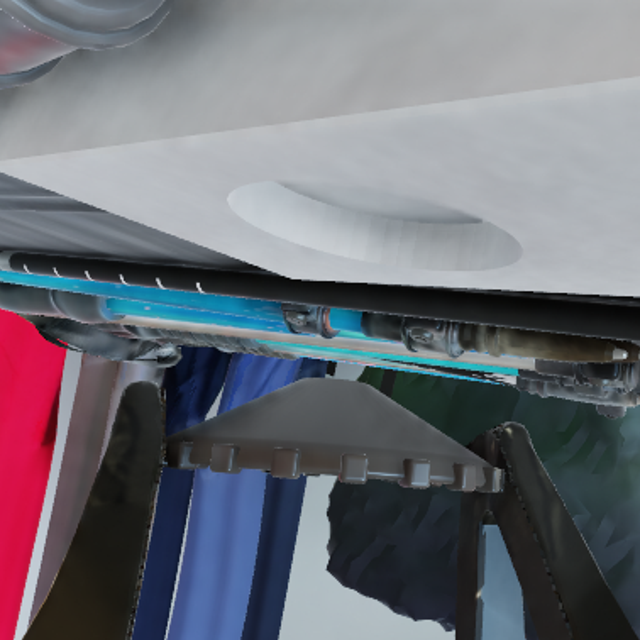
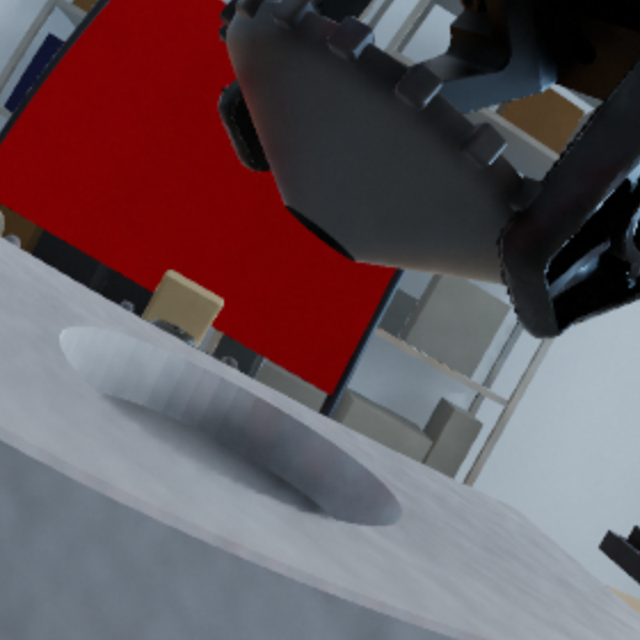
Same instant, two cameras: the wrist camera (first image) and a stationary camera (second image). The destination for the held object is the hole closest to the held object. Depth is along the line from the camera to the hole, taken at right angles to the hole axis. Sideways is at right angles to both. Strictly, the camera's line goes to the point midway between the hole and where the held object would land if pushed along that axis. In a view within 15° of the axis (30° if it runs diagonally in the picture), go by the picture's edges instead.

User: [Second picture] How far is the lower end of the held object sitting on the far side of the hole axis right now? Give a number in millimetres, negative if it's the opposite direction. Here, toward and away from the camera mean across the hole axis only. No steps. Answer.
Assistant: 1.1

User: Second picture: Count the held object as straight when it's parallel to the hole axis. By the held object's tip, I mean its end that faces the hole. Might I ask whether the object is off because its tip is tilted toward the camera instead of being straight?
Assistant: Yes

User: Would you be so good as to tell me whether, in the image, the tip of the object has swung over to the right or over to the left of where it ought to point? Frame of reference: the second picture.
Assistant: It has swung 8° over to the left.

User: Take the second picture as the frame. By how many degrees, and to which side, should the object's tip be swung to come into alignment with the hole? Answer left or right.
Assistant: 8 degrees, right
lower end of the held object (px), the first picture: (335, 383)
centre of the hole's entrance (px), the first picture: (375, 233)
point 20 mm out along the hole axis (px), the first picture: (353, 356)
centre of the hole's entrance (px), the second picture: (234, 420)
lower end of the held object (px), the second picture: (320, 233)
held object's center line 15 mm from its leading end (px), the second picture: (396, 140)
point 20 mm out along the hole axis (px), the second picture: (312, 274)
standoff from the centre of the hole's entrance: 24.7 mm
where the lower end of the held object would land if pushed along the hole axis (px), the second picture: (223, 412)
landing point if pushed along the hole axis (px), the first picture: (363, 231)
